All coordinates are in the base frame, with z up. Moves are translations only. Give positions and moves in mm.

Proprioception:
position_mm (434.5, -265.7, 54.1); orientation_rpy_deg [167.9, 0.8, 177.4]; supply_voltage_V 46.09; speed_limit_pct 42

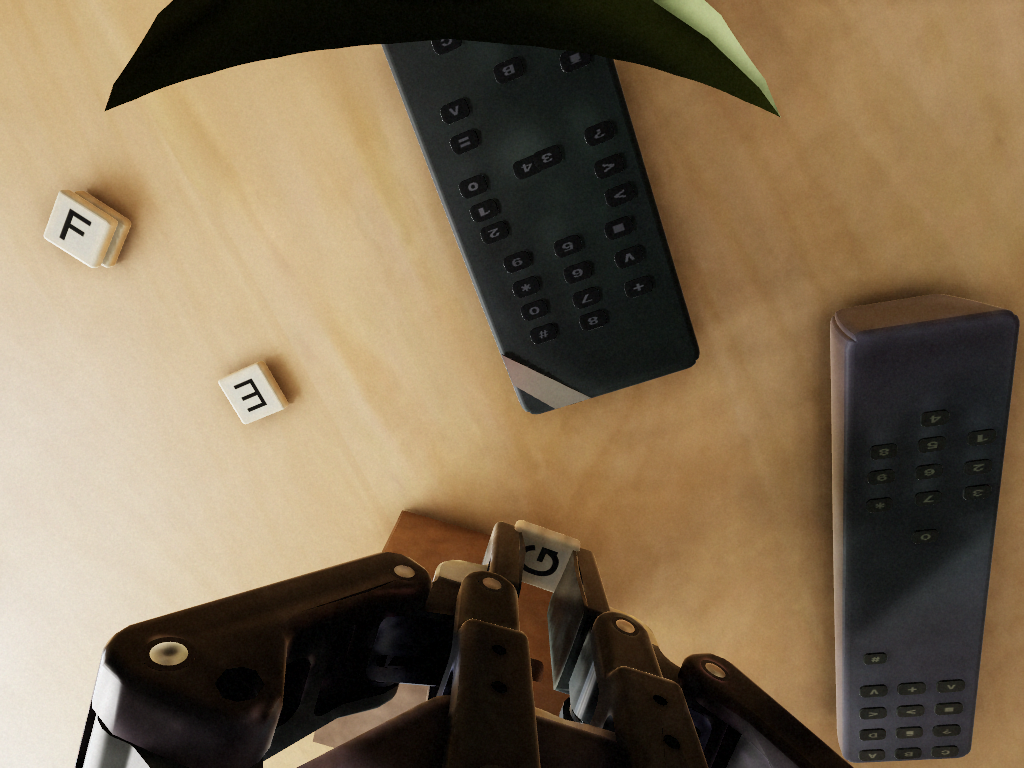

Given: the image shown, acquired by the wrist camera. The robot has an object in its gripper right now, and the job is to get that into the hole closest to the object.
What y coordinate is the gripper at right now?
-265.7 mm

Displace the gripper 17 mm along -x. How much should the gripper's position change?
(-17.0, 0.0, 0.0)
